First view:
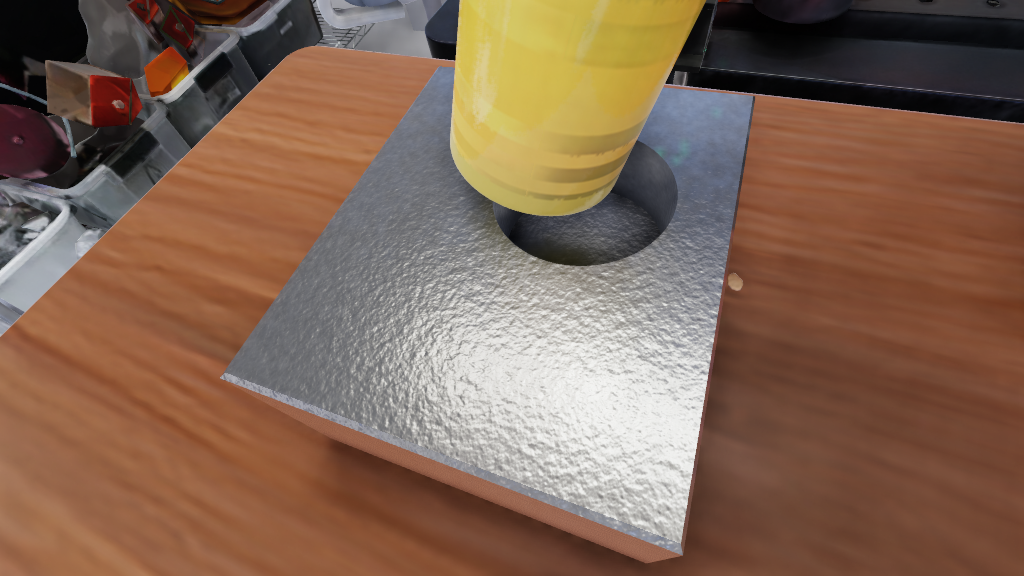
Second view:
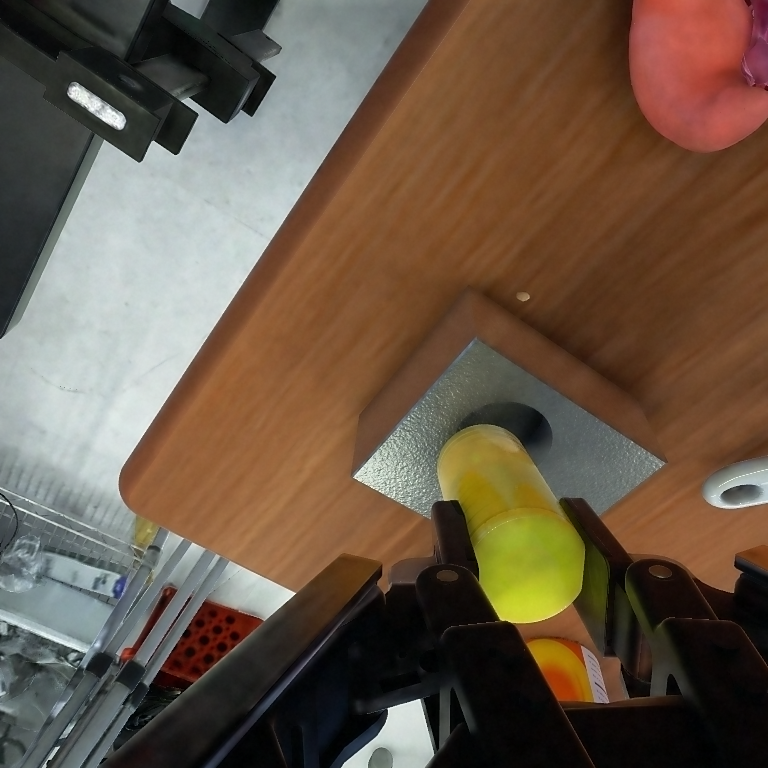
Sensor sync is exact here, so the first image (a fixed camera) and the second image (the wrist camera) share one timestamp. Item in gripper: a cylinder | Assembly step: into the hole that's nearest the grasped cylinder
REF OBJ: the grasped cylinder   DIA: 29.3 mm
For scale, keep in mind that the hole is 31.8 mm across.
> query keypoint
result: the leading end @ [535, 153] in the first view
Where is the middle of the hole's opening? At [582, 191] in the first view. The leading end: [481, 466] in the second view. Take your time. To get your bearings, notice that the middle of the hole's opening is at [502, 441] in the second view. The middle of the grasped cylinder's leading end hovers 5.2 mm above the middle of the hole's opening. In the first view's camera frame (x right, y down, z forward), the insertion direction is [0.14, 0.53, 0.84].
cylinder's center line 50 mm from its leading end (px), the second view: [517, 548]
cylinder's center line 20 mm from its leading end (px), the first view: [565, 40]

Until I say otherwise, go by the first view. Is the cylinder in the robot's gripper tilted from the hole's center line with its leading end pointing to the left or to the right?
left

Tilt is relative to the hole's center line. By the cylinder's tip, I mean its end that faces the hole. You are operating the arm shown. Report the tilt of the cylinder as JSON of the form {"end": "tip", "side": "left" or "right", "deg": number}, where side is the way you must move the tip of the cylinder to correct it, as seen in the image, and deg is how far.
{"end": "tip", "side": "right", "deg": 18}

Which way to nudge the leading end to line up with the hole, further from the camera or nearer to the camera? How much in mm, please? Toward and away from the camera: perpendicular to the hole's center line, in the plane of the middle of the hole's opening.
nearer, 4.9 mm

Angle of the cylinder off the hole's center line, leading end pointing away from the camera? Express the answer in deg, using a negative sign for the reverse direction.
0
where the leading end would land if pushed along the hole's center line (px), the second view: [480, 455]
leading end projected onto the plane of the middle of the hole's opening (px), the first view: [537, 175]
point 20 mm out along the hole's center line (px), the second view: [509, 483]
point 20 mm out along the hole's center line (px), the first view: [581, 88]
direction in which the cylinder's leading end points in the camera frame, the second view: [-0.03, -0.28, 0.96]
